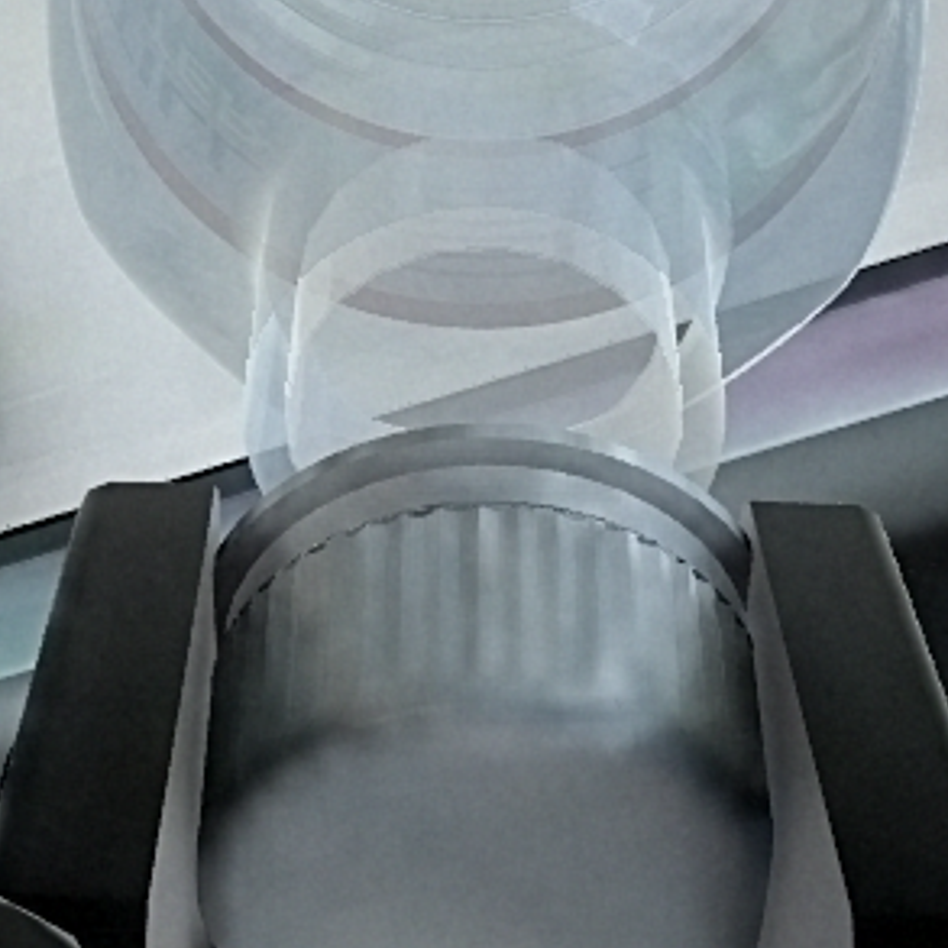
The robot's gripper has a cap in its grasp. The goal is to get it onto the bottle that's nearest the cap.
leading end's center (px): (485, 637)
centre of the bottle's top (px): (483, 423)
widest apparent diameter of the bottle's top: 398 px
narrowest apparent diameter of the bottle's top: 334 px
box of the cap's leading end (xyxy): [195, 414, 777, 829]
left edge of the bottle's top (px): (282, 421)
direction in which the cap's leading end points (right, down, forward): [0.00, -0.71, 0.70]
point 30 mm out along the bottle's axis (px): (480, 770)
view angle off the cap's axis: 45 deg
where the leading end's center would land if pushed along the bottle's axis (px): (487, 349)
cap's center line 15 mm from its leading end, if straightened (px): (484, 850)
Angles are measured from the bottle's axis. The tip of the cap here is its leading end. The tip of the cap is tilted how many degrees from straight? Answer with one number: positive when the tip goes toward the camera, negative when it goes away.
+8°
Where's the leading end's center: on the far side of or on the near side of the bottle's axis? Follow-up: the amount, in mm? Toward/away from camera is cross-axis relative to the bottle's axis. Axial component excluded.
near side, 4.7 mm
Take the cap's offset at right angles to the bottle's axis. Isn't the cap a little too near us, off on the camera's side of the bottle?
Yes
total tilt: 8 deg
